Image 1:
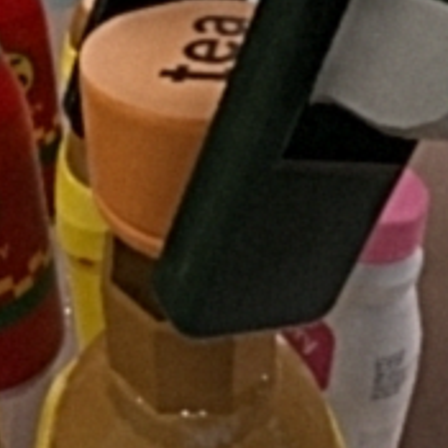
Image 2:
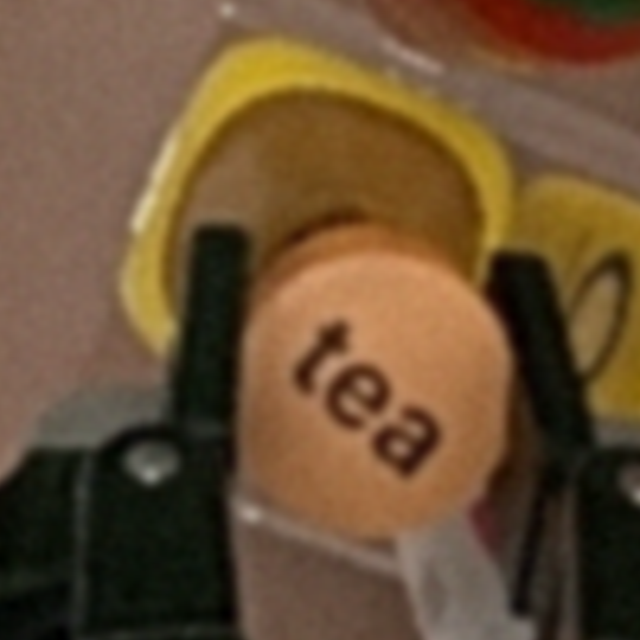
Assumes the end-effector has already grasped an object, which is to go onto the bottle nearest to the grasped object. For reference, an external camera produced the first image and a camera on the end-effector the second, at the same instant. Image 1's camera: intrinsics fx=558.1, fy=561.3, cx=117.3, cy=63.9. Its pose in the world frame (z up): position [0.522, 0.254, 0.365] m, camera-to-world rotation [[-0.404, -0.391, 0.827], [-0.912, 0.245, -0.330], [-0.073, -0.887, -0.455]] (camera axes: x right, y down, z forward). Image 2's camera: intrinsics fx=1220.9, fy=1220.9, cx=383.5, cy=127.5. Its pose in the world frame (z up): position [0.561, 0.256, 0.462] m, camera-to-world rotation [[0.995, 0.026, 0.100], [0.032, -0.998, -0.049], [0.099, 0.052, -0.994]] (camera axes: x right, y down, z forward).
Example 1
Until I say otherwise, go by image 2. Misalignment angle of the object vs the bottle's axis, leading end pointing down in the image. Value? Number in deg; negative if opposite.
1

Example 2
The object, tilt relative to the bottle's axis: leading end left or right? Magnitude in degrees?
right, 1 degree

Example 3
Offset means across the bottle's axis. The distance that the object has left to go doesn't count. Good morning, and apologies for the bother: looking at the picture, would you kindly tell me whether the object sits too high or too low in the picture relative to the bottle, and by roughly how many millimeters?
Too low, by 4 mm

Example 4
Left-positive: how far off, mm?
-1 mm
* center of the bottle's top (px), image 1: (187, 256)
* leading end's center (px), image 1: (205, 182)
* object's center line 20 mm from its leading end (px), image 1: (204, 51)
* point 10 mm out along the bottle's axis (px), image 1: (185, 200)
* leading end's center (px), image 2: (361, 352)
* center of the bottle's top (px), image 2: (343, 302)
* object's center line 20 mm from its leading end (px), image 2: (374, 394)
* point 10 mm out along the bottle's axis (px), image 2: (348, 318)
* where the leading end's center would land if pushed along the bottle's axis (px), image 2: (354, 333)
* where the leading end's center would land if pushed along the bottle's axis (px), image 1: (205, 238)
